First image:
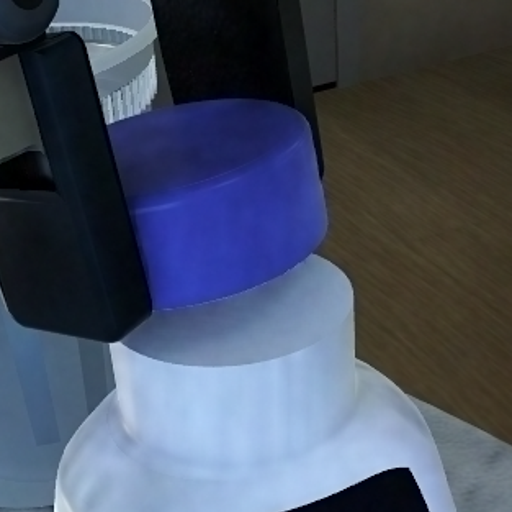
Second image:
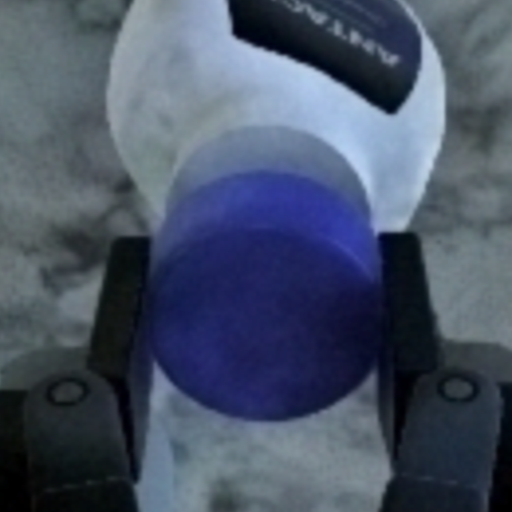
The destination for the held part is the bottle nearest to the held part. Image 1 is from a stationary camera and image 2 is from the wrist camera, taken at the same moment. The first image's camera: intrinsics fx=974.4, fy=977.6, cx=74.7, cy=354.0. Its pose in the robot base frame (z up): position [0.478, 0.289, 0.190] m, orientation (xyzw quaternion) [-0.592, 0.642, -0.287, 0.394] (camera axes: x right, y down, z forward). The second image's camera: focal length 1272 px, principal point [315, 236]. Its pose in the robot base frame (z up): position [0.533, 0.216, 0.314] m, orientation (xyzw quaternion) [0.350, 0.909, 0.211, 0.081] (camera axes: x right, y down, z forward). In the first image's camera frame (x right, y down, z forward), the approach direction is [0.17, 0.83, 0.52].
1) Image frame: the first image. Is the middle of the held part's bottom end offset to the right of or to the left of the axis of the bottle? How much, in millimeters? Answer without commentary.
4.8 mm left

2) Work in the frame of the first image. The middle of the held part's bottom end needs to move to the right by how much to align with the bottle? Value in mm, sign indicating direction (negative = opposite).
4.8

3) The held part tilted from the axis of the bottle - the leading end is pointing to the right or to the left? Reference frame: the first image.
right

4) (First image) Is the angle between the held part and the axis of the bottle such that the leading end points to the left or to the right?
right

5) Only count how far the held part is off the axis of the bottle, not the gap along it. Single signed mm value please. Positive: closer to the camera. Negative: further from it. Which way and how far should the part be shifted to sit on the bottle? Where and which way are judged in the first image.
3.8

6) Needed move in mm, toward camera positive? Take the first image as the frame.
3.8 mm

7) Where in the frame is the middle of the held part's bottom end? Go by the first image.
[185, 245]

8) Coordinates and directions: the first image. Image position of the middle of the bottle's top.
[225, 297]

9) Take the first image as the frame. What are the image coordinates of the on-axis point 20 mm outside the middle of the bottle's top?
[212, 166]

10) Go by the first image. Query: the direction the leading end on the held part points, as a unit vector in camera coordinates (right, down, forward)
[0.24, 0.85, 0.47]

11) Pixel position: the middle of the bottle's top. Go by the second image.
[267, 223]

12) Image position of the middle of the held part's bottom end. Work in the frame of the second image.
[267, 275]

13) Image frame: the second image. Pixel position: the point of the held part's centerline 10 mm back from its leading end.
[266, 309]

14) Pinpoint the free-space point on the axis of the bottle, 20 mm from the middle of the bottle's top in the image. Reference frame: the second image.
[263, 279]

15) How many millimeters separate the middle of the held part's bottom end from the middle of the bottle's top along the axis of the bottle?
7.1 mm

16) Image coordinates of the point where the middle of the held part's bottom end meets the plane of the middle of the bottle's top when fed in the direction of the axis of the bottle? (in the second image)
[269, 255]

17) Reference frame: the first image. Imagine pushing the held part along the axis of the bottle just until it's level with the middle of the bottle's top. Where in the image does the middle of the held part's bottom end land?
[191, 288]
